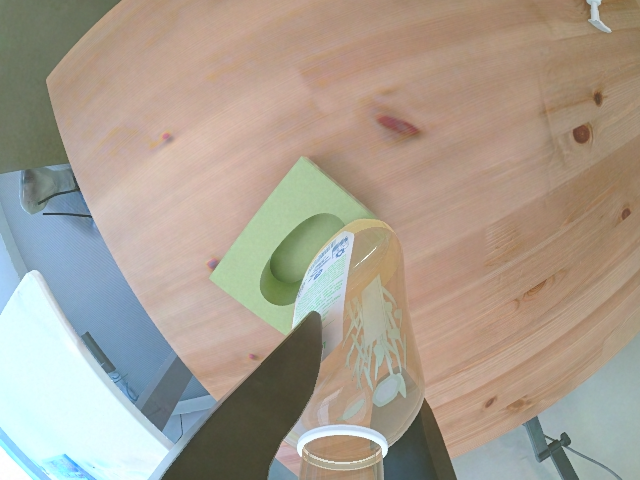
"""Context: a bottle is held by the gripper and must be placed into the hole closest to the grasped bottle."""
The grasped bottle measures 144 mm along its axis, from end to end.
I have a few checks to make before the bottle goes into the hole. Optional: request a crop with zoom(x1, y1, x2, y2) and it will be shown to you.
zoom(190, 90, 580, 480)
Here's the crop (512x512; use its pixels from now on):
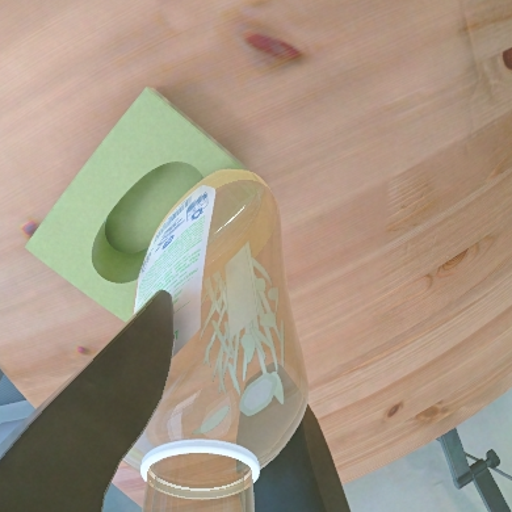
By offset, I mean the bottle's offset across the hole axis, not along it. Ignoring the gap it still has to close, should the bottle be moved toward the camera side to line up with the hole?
No
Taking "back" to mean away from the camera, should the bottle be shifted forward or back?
back
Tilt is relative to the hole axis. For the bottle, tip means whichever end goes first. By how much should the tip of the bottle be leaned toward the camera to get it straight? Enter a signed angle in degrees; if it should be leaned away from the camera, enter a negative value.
-4.1°
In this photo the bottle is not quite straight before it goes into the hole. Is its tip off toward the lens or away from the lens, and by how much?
Toward the lens, 4.1°
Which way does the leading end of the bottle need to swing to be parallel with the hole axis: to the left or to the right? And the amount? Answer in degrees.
3.0° left
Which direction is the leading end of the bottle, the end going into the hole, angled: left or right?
right
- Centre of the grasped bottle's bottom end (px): (204, 225)
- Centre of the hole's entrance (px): (146, 226)
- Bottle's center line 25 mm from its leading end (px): (204, 249)
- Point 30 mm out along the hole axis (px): (141, 250)
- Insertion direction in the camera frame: [0.02, -0.28, 0.96]
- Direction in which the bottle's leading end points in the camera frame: [0.07, -0.34, 0.94]
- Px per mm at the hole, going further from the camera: 1.8
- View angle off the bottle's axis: 24.2°
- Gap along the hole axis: 5.4 mm
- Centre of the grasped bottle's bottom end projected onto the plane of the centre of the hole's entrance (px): (203, 221)
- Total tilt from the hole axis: 5.1°
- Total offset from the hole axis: 29.2 mm
